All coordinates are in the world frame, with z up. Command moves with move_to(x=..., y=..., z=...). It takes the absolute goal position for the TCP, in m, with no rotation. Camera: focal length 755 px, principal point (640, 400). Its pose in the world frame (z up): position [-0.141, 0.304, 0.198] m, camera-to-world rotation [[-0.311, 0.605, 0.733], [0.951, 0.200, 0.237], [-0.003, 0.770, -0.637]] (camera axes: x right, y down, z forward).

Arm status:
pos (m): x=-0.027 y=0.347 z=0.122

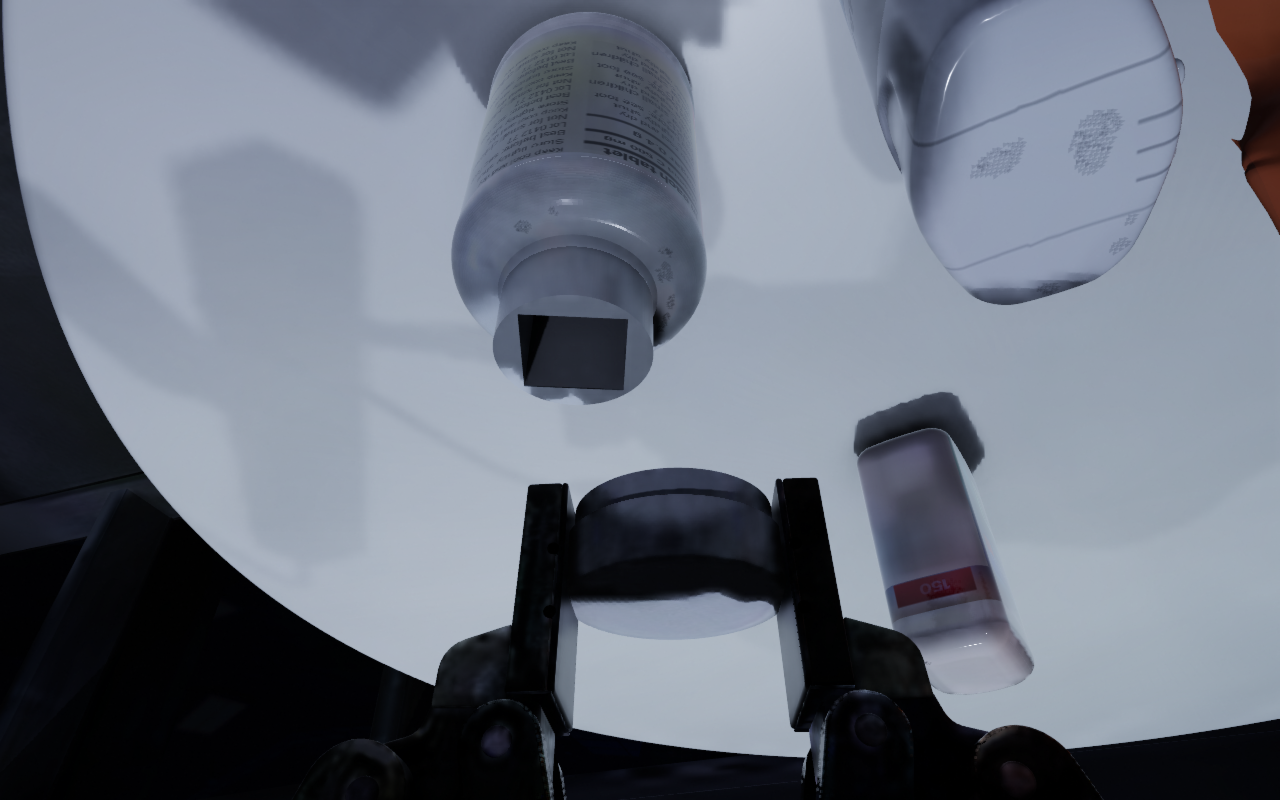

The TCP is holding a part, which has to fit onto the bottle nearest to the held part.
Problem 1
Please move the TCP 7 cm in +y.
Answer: move_to(x=-0.027, y=0.417, z=0.122)
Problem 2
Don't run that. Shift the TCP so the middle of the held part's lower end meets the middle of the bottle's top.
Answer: move_to(x=-0.032, y=0.325, z=0.091)
